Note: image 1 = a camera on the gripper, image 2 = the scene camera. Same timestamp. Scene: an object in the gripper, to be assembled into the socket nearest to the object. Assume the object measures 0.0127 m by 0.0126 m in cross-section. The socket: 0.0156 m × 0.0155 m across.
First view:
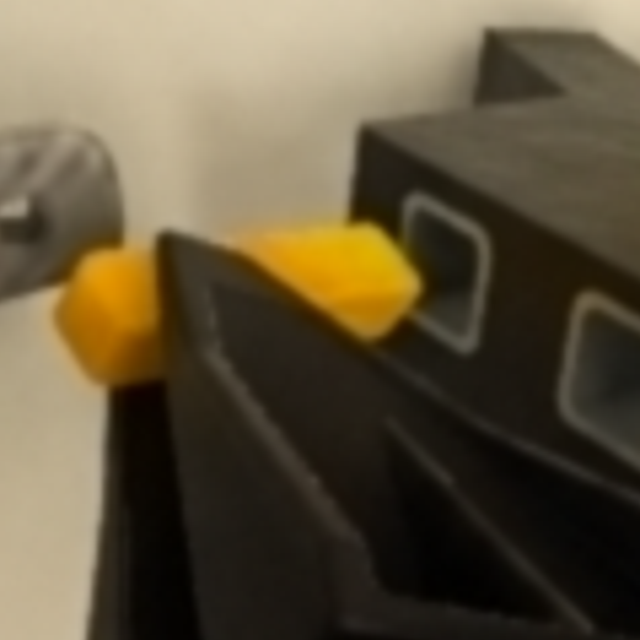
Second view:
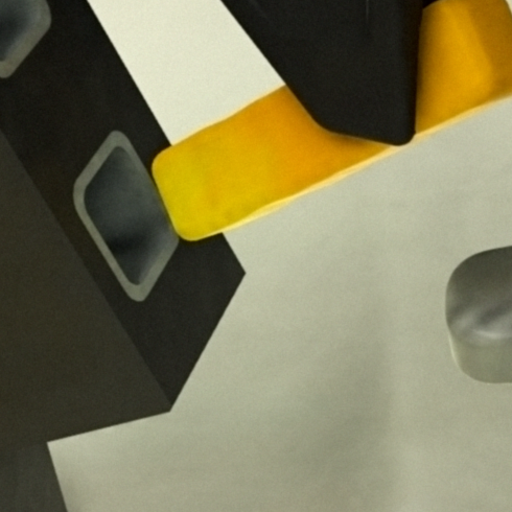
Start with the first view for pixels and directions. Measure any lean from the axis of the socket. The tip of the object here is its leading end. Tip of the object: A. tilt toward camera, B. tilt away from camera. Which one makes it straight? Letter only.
A

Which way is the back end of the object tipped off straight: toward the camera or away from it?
The back end is tipped toward the camera.

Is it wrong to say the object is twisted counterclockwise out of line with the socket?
Yes

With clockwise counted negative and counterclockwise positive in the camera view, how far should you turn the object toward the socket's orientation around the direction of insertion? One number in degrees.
+25.1°

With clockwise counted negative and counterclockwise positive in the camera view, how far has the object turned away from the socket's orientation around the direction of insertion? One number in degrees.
-25.1°

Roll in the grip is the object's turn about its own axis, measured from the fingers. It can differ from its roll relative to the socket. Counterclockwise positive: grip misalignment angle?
-5.5°
